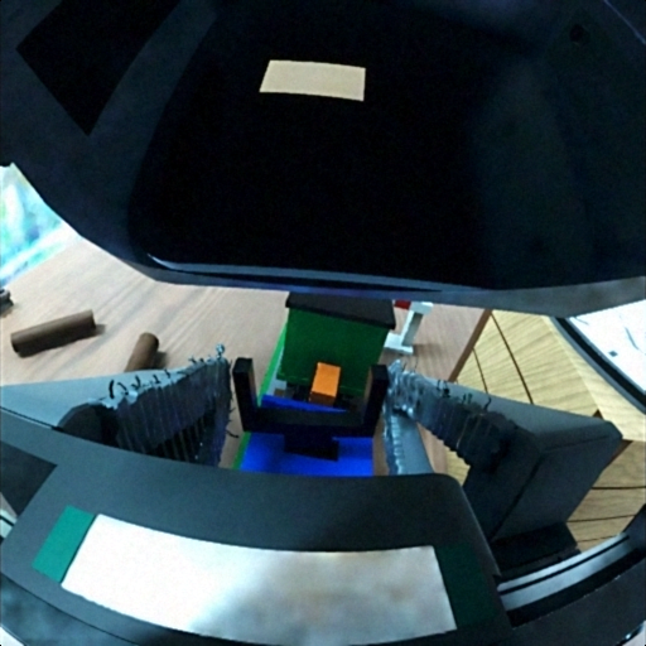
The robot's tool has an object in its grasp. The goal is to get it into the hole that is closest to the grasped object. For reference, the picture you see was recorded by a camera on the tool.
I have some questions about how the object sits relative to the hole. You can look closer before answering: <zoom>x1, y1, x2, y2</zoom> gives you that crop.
<zoom>240, 360, 380, 500</zoom>
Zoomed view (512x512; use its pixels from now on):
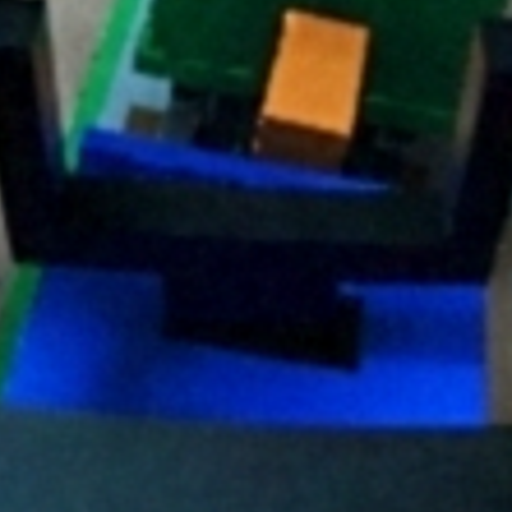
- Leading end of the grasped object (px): (249, 298)
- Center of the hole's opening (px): (266, 317)
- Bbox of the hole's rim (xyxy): [171, 268, 356, 365]
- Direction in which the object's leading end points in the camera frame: [-0.06, 0.84, 0.55]
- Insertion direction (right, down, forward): [-0.18, 0.82, 0.55]
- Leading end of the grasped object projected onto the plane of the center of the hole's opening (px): (245, 316)
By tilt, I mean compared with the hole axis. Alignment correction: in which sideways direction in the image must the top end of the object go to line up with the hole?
Right
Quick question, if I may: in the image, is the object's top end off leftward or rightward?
It is off 7.2° leftward.
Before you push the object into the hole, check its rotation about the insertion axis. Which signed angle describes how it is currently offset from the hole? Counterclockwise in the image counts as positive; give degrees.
+5.3°
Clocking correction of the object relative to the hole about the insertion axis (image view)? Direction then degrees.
CW 5.3 deg
